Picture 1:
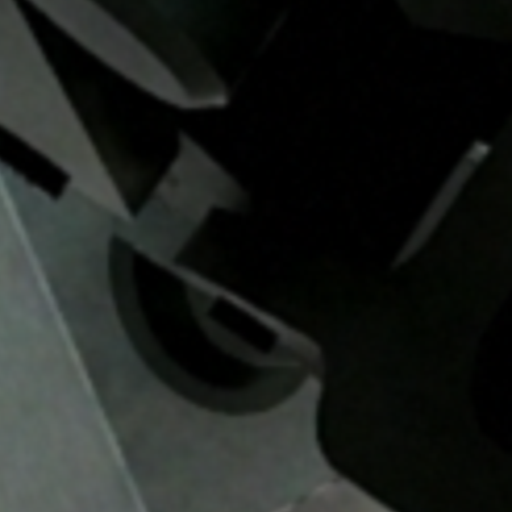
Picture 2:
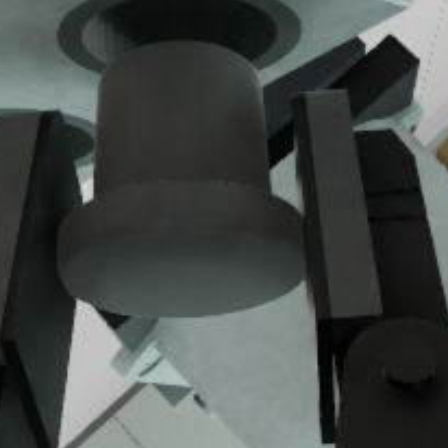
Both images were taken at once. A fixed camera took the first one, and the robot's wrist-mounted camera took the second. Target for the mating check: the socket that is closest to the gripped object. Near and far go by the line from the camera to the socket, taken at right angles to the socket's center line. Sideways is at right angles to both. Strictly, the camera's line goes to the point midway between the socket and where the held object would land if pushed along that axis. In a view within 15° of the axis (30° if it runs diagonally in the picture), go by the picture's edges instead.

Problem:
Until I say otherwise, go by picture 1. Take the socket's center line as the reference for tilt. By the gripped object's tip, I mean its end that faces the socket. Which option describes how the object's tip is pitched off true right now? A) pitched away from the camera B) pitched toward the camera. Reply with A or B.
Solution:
A
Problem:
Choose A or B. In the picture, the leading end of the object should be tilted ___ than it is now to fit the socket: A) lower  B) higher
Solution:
A
